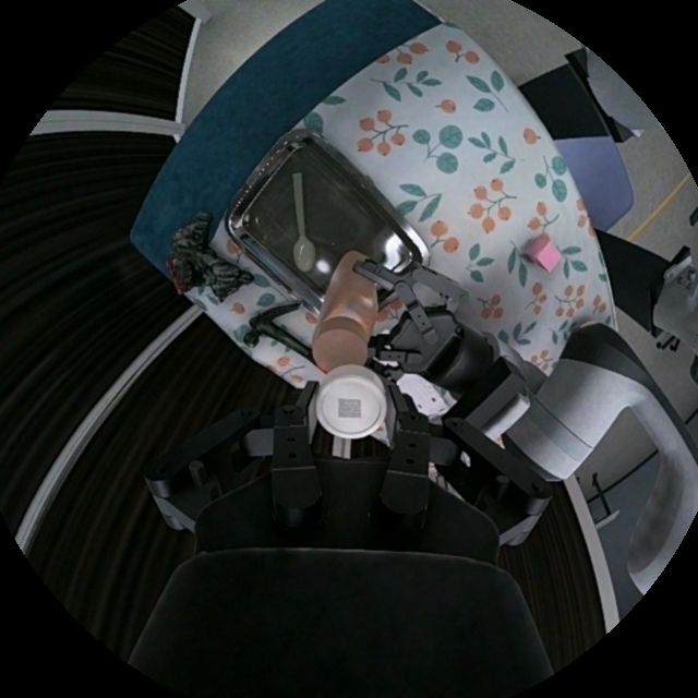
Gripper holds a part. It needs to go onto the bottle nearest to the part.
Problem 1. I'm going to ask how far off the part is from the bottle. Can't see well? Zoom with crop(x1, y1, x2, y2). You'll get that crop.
crop(290, 310, 460, 480)
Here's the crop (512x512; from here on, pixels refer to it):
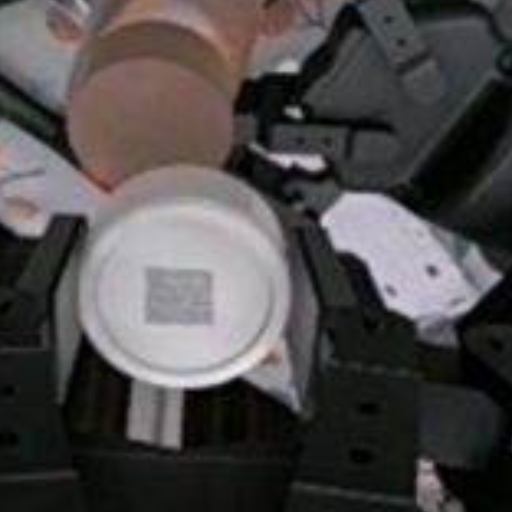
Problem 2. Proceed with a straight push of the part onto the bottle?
No. Tilt the part's tail end 18.6 deg away from the camera, pivoting on its leading end. Move the part 10 mm left and 14 mm towards the camera. Then slide it straight on.
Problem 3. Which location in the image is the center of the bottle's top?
(149, 132)
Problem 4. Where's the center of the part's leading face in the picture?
(184, 259)
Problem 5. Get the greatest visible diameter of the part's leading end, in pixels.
200 px
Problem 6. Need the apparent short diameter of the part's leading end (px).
179 px
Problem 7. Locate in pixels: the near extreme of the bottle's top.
(155, 59)
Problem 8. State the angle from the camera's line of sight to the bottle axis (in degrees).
35.3 deg
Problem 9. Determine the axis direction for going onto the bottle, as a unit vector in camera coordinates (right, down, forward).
[0.05, -0.56, 0.83]
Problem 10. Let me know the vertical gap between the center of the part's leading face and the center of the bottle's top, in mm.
25 mm
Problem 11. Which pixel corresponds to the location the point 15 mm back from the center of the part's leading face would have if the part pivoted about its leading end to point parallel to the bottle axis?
(181, 313)
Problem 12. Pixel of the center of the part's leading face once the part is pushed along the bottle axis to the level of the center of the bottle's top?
(189, 185)
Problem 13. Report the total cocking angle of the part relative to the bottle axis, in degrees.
18.6 deg
